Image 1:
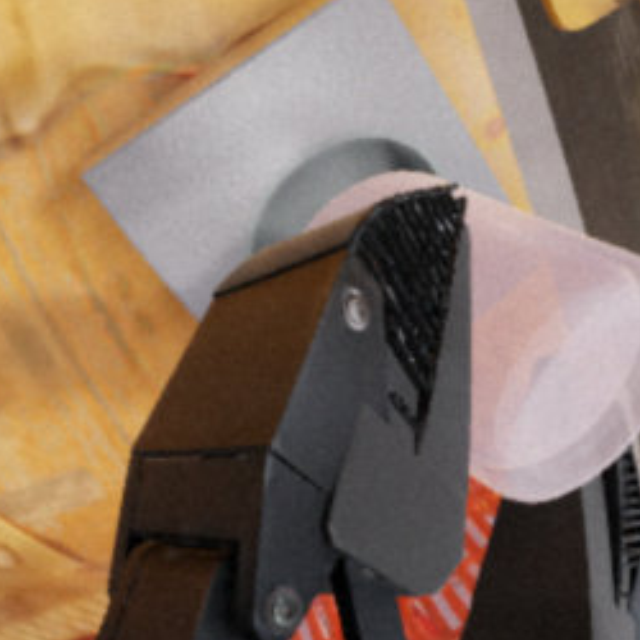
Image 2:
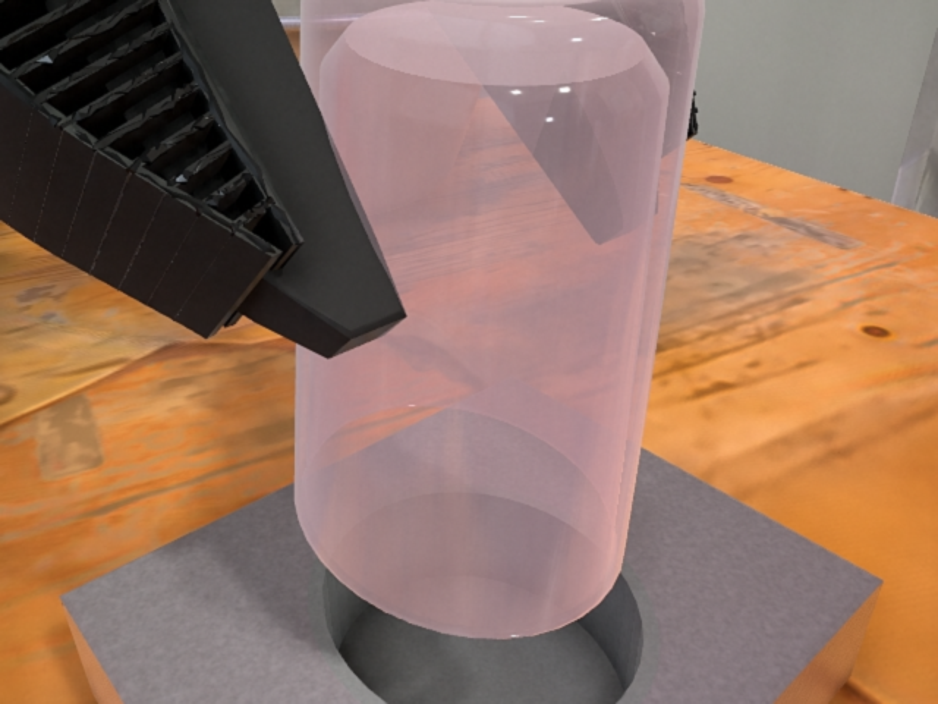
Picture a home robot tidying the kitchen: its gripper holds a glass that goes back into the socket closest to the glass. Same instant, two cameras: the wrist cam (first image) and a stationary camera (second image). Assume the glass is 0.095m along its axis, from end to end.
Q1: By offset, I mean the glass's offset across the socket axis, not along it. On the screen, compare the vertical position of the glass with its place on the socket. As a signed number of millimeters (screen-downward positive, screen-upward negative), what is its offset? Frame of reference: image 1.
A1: +4 mm

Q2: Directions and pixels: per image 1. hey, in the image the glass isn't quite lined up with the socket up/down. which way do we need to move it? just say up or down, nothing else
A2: up

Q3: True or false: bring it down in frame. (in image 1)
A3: False

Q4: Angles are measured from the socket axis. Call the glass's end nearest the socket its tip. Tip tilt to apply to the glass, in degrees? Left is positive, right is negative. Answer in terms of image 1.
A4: -4°

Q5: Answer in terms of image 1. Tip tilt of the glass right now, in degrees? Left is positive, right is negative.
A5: +4°

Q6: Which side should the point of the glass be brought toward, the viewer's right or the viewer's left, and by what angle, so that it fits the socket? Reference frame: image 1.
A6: The viewer's right, 4°

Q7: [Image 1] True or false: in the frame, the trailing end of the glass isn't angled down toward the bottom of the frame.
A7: True

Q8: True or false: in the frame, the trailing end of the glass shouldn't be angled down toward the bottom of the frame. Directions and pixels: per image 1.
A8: False

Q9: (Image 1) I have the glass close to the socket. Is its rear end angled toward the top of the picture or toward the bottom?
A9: Top
